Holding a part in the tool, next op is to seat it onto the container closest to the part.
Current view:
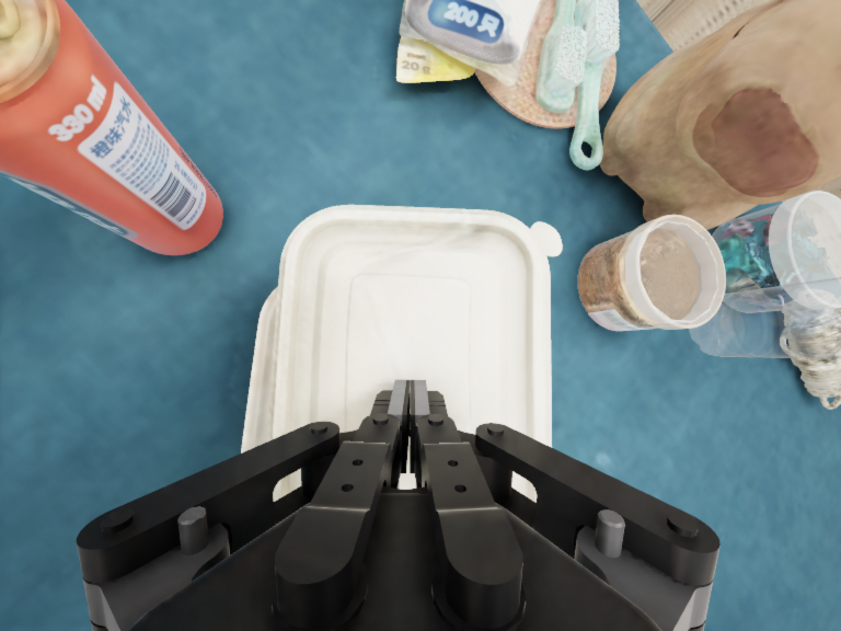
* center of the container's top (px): (374, 446)
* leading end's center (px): (415, 398)
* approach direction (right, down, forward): [-0.26, 0.10, 0.96]
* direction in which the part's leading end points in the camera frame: [-0.02, 0.10, 1.00]
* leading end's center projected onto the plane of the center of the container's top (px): (401, 390)
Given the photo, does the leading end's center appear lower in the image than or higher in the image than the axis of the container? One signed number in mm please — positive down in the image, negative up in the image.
-29
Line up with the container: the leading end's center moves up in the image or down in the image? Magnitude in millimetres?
down, 29 mm
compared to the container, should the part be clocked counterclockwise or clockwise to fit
clockwise
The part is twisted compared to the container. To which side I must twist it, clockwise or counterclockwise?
Clockwise
